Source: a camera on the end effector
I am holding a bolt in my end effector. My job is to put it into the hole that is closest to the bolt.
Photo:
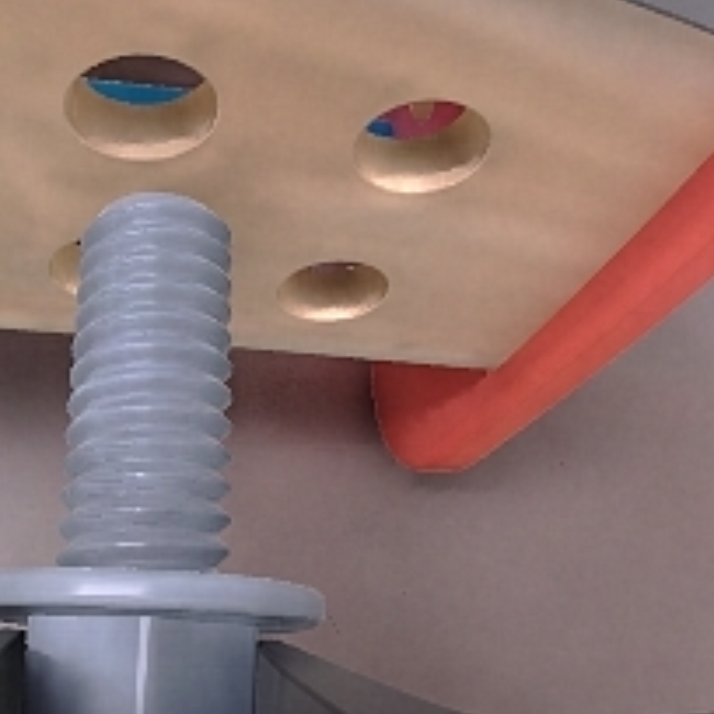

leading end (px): (161, 224)
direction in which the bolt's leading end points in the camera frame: [0.04, -0.93, 0.37]
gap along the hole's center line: 14.0 mm
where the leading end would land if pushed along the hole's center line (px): (162, 129)
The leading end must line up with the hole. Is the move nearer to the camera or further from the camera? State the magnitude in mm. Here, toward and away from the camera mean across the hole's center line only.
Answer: nearer, 3.2 mm
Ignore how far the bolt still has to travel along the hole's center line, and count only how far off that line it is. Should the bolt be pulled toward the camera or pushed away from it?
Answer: pulled
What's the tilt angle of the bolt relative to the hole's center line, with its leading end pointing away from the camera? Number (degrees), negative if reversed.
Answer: -4.7
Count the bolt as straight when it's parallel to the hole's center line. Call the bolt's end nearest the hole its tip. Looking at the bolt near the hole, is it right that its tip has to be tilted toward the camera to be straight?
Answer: No
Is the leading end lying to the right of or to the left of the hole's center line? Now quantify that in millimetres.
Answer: right, 2.4 mm
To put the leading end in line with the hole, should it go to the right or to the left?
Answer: left
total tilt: 4.9°
